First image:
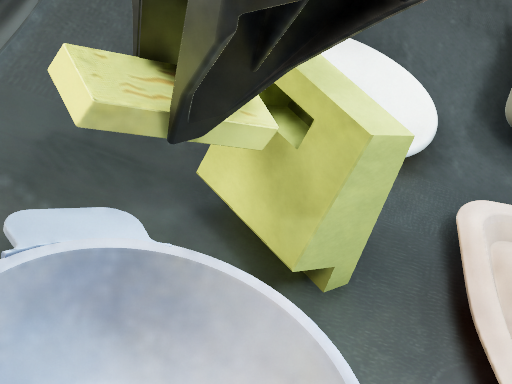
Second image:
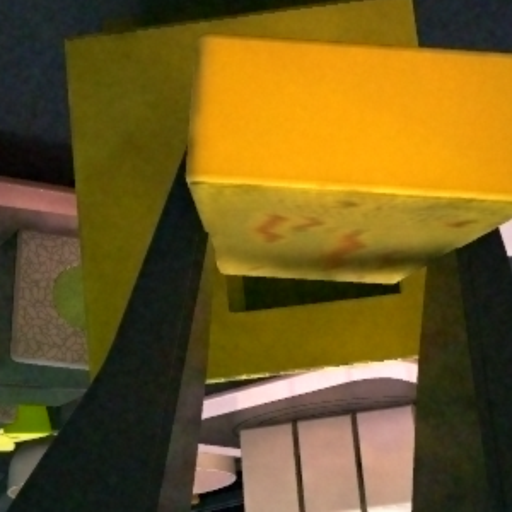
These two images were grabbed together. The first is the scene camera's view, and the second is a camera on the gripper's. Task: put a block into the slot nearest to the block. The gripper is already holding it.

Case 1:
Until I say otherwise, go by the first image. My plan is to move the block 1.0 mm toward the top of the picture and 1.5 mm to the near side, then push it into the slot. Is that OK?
Not yet. Swing the block's rear end 5 degrees toward the bottom of the picture and 5 degrees to the near side, pivoting on its leading end. Twist it 10 degrees counterclockwise, as seen from its rear end. Then make that move, and push it straight in.

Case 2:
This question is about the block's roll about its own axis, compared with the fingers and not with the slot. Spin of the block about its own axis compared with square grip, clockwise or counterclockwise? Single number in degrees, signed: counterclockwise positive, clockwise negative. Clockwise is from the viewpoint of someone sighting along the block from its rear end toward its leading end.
1
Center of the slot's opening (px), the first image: (281, 112)
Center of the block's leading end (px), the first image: (255, 114)
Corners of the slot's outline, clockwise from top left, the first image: (265, 74), (314, 119), (297, 150), (249, 104)
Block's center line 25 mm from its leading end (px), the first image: (199, 105)
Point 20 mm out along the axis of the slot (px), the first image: (242, 110)
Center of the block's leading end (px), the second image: (309, 241)
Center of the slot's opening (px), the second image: (311, 262)
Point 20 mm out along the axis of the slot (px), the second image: (301, 246)
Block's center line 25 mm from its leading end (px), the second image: (321, 217)
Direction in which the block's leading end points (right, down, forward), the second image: [-0.05, 0.15, 0.99]
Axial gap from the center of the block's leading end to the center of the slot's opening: 11.7 mm
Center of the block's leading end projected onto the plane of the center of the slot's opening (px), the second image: (315, 251)
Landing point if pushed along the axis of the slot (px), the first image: (277, 114)

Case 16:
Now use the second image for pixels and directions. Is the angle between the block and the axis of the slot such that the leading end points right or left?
Left

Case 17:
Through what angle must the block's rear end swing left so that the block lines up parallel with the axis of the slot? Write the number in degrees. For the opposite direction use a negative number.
7
